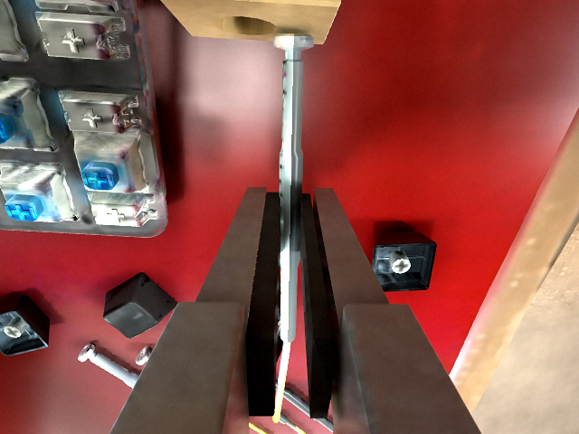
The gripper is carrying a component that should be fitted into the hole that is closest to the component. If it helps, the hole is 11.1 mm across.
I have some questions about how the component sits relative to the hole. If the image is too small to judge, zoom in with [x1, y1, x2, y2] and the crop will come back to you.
[130, 0, 410, 280]
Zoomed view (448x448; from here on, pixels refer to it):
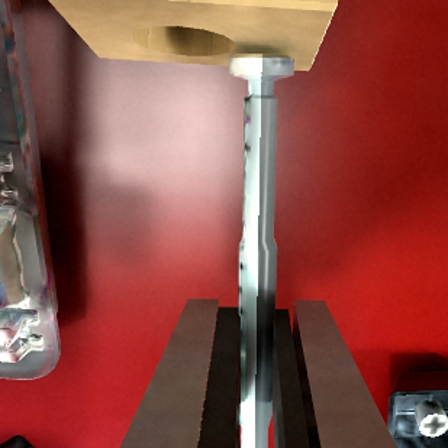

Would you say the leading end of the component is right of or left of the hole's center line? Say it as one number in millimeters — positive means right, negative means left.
8.4

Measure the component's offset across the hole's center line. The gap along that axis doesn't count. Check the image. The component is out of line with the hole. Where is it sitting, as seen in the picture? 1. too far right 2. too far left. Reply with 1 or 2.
1

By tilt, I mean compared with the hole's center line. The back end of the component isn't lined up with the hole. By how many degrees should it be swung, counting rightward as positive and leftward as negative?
-2°

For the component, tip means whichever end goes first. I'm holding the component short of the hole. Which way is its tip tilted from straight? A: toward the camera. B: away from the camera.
A

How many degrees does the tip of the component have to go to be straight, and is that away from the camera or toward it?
12°, away from the camera

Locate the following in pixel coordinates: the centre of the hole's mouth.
(184, 42)

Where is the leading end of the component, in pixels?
(261, 54)

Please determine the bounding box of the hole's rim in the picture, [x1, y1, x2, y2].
[131, 26, 235, 55]

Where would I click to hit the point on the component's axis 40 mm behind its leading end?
(250, 382)

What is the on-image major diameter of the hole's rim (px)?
104 px

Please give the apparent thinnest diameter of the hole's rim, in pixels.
28 px

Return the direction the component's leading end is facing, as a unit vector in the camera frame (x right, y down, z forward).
[0.03, -0.91, -0.40]

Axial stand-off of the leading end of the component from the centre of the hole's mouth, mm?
0.7 mm

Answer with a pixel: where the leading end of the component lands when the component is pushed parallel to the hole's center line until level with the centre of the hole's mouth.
(262, 47)
